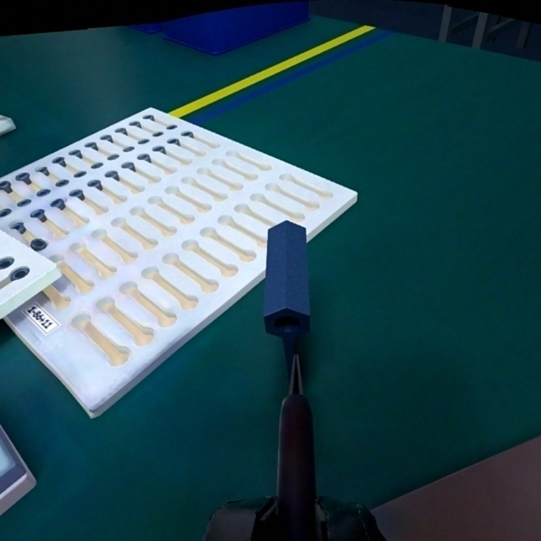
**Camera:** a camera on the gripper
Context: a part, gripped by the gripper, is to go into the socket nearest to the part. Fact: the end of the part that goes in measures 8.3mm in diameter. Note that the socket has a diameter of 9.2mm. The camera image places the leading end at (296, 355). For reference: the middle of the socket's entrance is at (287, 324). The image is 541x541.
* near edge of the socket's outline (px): (287, 316)
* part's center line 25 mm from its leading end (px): (296, 410)
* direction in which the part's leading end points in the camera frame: [0.05, -0.43, 0.90]
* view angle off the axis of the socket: 52 deg
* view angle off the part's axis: 36 deg
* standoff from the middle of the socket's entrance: 13.2 mm
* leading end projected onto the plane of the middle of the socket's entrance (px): (295, 323)
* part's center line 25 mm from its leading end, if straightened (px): (297, 428)
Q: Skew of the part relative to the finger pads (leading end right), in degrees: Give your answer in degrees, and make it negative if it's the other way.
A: 0
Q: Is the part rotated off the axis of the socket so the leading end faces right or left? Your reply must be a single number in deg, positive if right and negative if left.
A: +1
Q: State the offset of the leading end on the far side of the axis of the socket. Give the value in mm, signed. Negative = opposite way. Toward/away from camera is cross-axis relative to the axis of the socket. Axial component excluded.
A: -0.6
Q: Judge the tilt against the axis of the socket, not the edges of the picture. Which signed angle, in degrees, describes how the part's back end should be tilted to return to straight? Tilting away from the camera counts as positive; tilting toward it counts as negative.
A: +20°
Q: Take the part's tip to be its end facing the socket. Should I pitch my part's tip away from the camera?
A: No.
